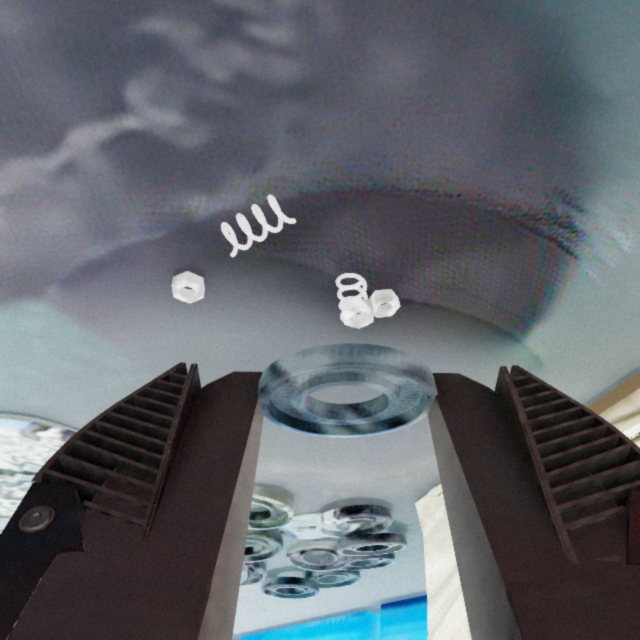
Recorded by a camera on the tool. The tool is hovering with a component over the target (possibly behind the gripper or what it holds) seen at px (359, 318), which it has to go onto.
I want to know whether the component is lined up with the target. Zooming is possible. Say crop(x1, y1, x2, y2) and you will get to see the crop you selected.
crop(190, 210, 480, 500)
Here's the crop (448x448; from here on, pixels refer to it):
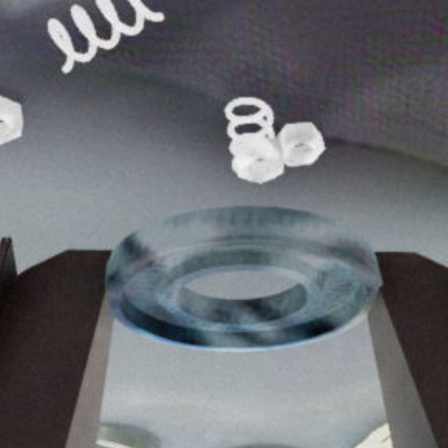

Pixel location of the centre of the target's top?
(261, 167)

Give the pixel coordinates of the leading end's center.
(240, 273)

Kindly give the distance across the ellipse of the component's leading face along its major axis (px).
270

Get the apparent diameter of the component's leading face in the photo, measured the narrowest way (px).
117

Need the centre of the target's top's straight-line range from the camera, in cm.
14.6 cm

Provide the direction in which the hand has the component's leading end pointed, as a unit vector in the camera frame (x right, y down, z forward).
[0.00, -0.84, 0.55]

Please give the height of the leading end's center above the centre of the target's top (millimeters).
23.1

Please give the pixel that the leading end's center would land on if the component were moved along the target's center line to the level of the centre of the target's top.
(230, 175)

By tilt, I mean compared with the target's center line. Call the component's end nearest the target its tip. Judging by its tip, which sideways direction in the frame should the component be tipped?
Left

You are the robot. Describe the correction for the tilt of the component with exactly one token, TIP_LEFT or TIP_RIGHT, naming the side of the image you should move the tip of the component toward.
TIP_LEFT

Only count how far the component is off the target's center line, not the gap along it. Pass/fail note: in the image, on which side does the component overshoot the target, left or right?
Left

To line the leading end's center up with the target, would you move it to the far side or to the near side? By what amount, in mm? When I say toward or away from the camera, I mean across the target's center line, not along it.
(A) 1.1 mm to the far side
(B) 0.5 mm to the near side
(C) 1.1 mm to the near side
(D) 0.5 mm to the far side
C

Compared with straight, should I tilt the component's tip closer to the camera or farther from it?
Farther from the camera.

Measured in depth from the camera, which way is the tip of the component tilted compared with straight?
Toward the camera
